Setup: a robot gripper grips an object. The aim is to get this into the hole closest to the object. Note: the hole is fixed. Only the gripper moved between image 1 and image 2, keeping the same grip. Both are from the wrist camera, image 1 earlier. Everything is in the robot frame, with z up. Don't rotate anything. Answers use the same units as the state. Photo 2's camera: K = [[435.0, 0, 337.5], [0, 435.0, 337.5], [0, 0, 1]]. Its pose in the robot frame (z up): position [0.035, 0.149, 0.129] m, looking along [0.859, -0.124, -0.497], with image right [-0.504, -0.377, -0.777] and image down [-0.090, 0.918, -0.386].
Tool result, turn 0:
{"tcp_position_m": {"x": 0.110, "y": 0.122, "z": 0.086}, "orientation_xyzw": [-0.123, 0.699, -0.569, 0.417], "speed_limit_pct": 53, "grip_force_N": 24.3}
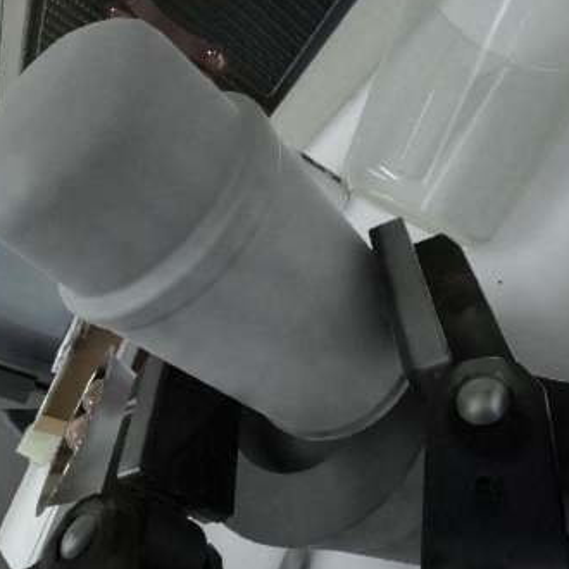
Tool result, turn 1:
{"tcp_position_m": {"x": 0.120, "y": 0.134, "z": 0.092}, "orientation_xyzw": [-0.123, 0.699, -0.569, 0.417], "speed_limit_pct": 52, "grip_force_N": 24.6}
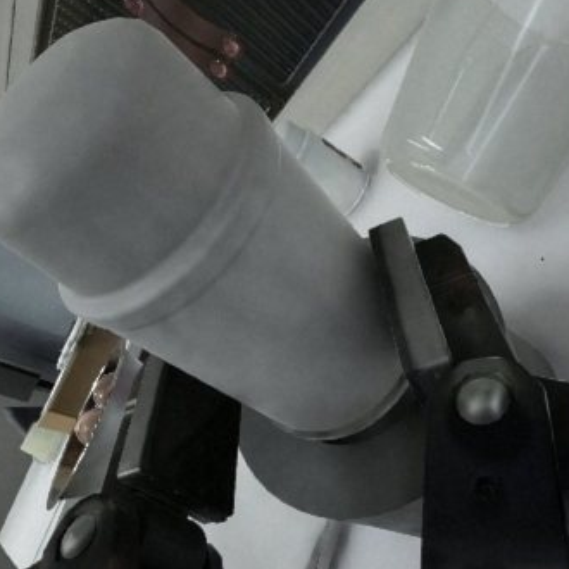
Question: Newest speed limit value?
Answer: 52%
